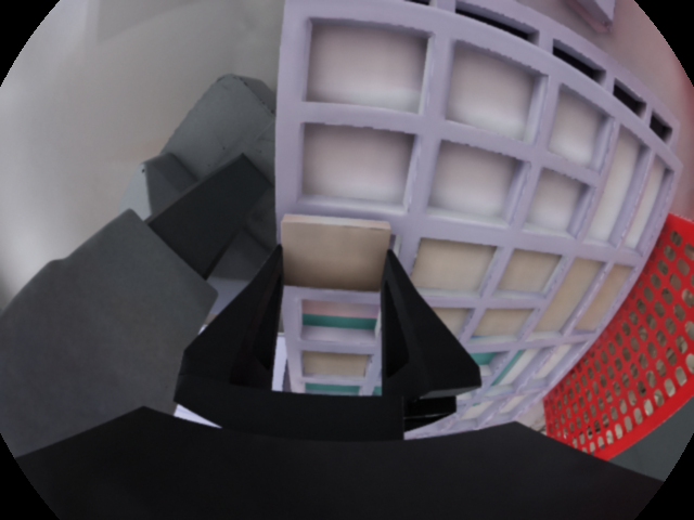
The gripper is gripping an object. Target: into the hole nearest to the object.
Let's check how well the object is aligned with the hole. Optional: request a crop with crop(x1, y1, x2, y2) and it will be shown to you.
crop(200, 140, 440, 380)
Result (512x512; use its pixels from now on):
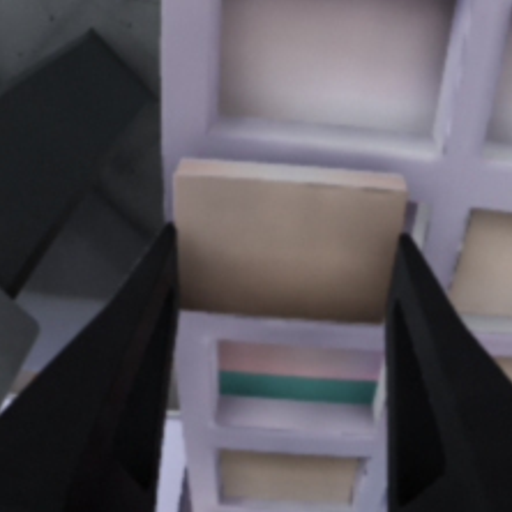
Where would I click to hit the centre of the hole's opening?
(313, 262)
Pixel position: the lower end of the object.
(286, 234)
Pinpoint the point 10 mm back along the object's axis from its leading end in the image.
(285, 255)
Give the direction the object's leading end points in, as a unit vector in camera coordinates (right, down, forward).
[-0.01, -0.51, 0.86]
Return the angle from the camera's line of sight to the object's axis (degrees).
28.8°
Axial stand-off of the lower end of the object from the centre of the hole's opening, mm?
3.9 mm
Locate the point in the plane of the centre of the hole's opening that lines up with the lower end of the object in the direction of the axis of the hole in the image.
(287, 226)
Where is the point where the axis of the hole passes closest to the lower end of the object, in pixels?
(313, 270)
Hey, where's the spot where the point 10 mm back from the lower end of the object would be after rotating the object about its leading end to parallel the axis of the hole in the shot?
(284, 257)
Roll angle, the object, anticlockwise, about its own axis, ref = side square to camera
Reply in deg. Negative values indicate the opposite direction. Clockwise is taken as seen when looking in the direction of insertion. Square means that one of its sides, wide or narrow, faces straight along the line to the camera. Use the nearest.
0.0
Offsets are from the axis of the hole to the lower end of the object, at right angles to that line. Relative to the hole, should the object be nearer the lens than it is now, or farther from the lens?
Farther
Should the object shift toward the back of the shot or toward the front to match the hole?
Toward the back
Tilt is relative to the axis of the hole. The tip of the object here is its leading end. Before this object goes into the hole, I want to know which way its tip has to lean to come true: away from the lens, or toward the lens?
Toward the lens
